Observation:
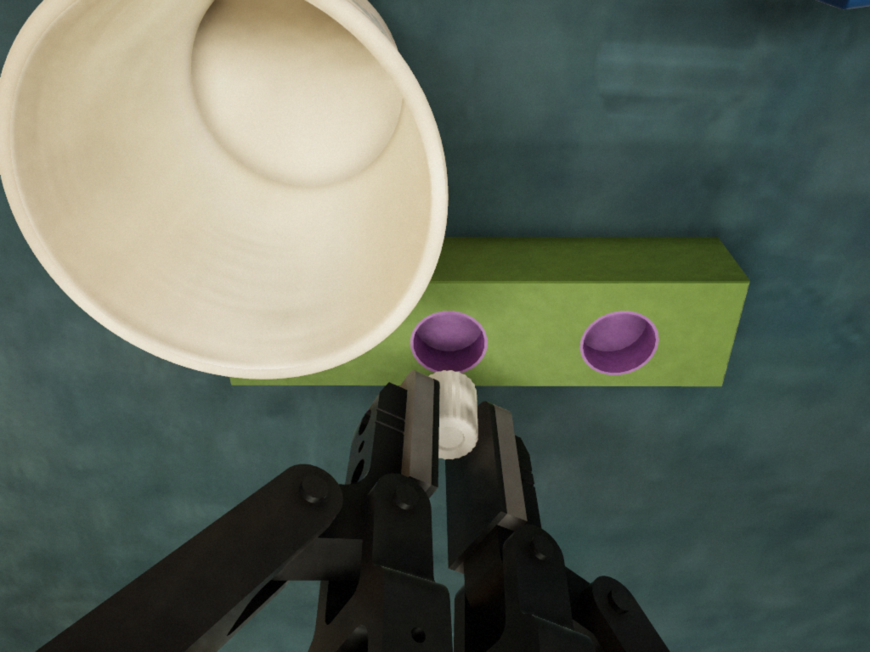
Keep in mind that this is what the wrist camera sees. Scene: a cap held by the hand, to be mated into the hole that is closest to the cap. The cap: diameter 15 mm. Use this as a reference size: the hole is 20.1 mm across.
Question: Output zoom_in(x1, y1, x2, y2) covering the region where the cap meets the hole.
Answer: zoom_in(360, 290, 540, 470)
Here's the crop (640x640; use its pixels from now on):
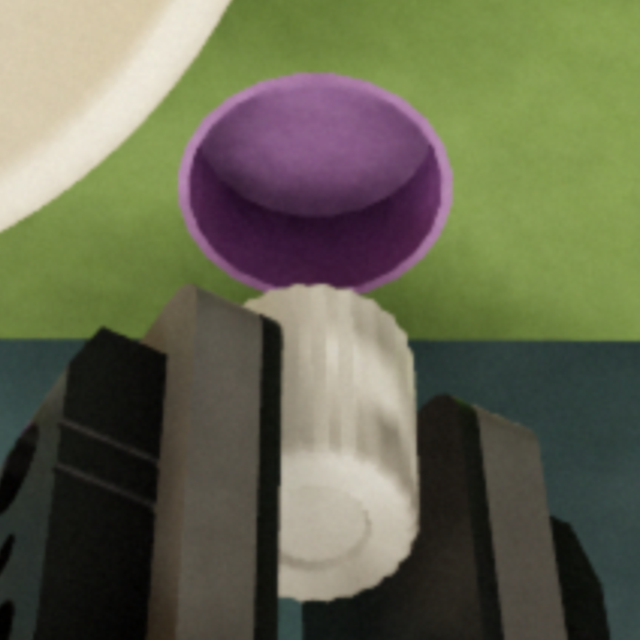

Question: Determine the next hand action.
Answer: Shift the cap 2 mm closer to the camera. Then slide it straight in.
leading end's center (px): (310, 363)
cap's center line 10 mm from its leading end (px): (312, 452)
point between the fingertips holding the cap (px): (292, 508)
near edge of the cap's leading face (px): (310, 280)
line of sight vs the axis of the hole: 34°
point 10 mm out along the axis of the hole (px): (314, 264)
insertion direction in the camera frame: [0.02, -0.54, 0.84]
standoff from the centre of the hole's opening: 19 mm
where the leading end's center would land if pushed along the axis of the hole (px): (310, 212)
